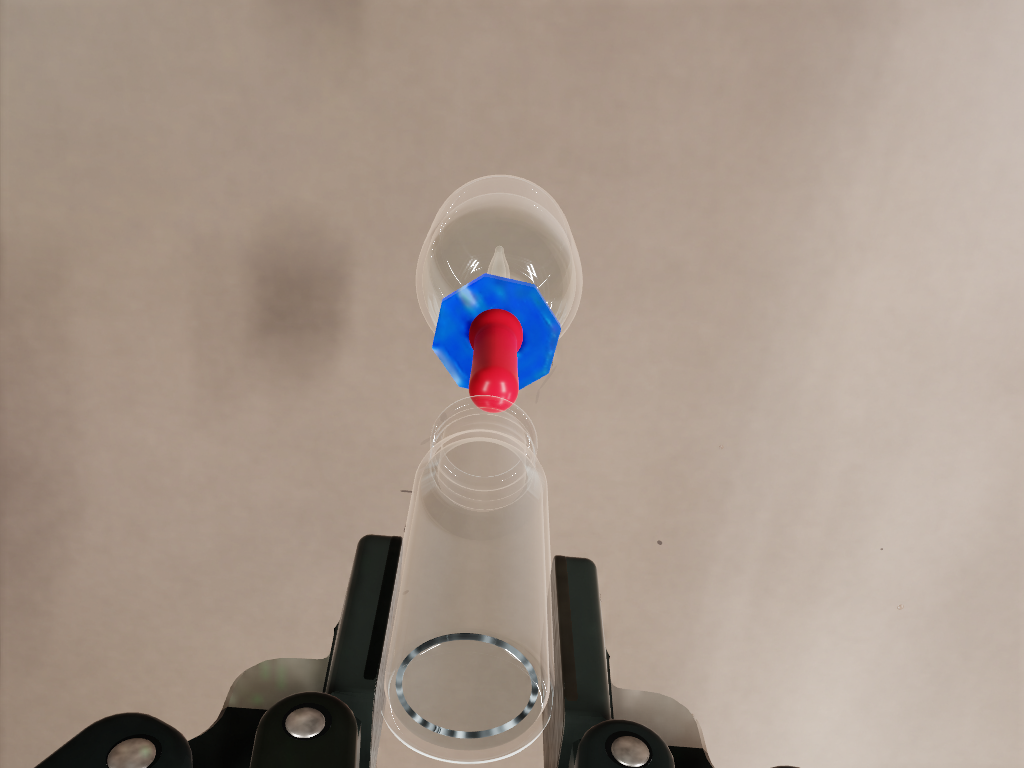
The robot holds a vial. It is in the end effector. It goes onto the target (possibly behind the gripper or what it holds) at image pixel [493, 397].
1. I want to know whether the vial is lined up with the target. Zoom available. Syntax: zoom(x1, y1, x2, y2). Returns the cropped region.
zoom(330, 320, 570, 560)
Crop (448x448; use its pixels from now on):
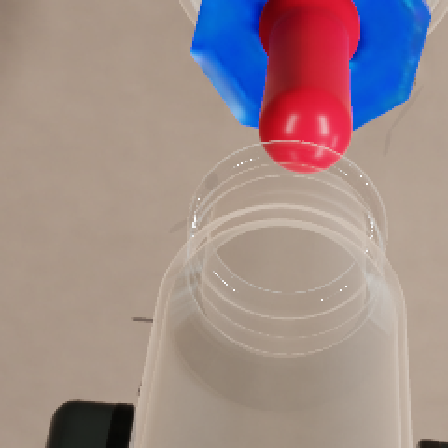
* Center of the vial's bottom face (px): (287, 223)
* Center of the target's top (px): (304, 144)
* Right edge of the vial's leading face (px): (387, 228)
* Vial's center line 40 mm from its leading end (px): (272, 442)
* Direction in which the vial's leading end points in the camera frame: [0.01, -0.47, 0.88]
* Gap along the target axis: 27.9 mm
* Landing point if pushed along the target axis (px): (293, 123)
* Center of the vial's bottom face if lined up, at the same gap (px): (300, 246)
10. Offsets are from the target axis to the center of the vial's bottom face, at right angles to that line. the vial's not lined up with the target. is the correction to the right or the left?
to the right
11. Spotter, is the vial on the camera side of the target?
Yes
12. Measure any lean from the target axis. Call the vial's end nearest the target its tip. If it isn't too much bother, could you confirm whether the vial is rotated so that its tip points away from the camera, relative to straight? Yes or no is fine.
No
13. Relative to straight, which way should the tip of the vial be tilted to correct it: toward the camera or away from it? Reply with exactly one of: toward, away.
away
